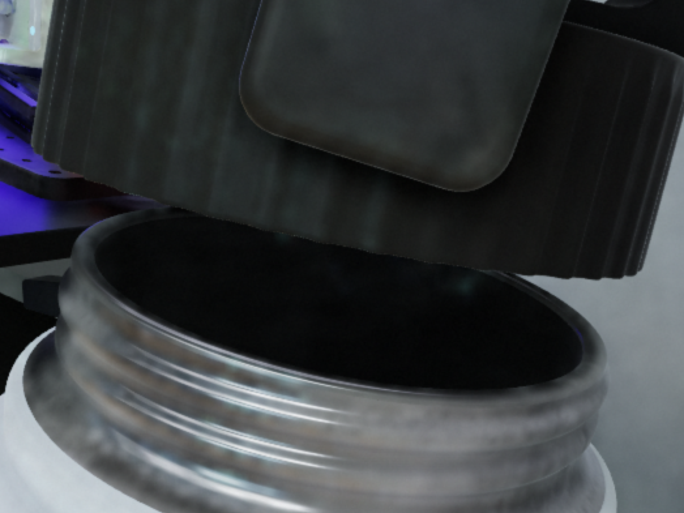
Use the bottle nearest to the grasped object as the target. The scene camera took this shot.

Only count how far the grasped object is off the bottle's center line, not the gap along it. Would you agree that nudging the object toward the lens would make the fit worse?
No
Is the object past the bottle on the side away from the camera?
Yes
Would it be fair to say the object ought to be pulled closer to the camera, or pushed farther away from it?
pulled
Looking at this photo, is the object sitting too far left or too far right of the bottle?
It's sitting too far left.
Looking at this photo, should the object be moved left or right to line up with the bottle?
It should be moved right.
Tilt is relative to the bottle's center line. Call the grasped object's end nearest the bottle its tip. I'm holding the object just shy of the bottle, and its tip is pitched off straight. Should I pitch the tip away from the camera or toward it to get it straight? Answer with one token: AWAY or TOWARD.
AWAY
